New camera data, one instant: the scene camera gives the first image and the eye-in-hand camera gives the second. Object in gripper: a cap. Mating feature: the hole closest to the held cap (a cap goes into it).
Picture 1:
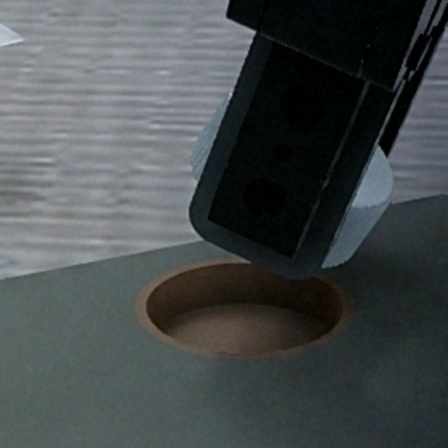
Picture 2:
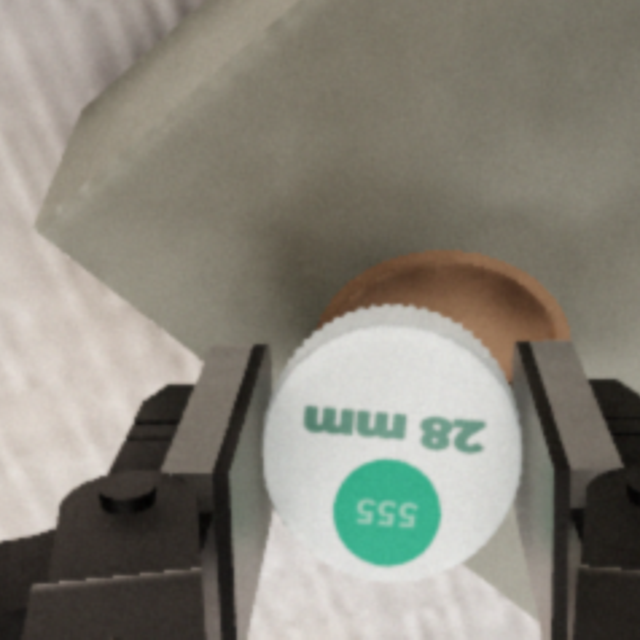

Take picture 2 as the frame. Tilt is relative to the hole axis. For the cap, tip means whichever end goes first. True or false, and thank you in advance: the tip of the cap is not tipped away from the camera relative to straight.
False

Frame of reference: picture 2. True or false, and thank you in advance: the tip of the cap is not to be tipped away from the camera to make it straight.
True

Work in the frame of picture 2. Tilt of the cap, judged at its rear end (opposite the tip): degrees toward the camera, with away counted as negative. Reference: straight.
32°

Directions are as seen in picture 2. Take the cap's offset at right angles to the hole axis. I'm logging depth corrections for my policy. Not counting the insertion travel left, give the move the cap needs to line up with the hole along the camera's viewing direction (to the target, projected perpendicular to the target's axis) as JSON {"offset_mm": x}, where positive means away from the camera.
{"offset_mm": 2.7}

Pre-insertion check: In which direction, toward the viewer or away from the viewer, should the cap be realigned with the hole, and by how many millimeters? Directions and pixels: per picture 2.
Away from the viewer, 2.7 mm

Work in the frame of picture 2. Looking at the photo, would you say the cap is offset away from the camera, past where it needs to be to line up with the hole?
No

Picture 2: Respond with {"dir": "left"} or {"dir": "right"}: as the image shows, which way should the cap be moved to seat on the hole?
{"dir": "right"}
